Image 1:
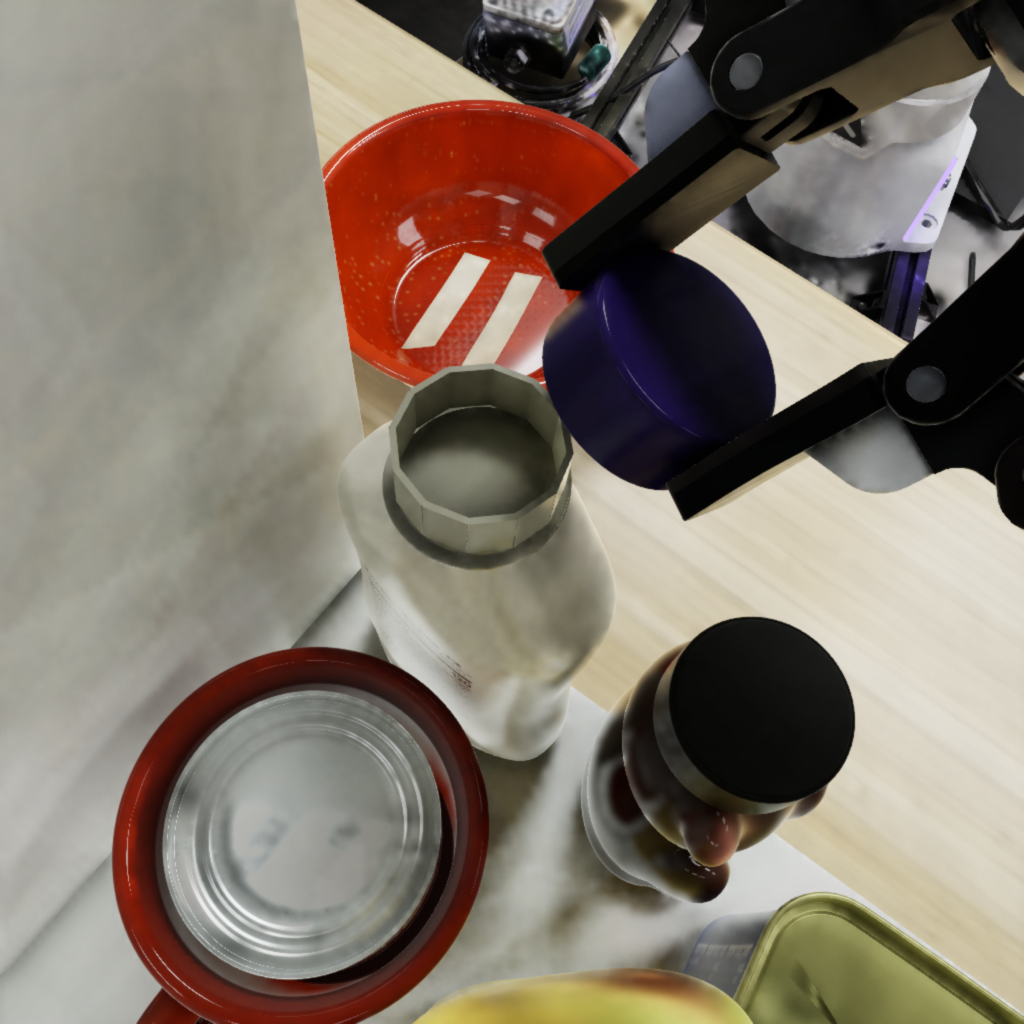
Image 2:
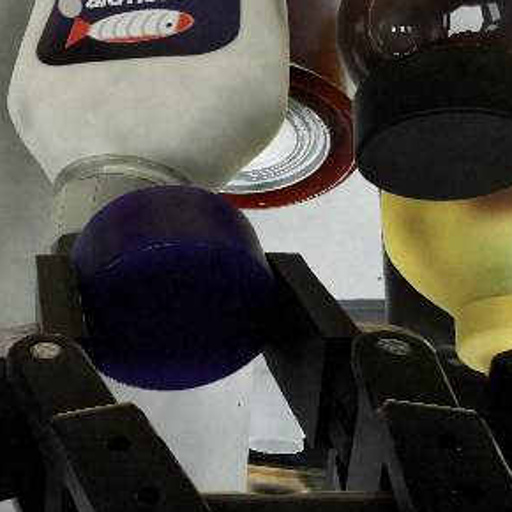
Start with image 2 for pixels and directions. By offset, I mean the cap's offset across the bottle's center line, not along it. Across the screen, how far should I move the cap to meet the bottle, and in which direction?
10.3 mm to the left
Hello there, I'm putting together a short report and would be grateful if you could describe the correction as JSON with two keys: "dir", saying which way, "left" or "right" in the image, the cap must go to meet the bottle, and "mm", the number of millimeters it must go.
{"dir": "left", "mm": 10.3}
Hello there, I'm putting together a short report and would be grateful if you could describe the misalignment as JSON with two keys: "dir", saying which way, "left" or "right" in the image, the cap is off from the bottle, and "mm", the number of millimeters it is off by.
{"dir": "right", "mm": 10.3}
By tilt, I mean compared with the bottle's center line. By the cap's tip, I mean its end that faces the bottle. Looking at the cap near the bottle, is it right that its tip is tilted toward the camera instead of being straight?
No
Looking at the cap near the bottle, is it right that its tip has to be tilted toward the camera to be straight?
Yes
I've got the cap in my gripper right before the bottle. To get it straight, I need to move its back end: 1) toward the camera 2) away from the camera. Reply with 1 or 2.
2
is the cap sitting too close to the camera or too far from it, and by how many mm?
too close to the camera, 26.7 mm
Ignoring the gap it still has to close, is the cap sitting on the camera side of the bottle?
Yes
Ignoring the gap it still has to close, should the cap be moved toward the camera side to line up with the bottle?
No
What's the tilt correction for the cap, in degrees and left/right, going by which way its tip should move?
12° right
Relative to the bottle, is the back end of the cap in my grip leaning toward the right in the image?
Yes
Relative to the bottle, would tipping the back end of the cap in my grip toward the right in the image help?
No
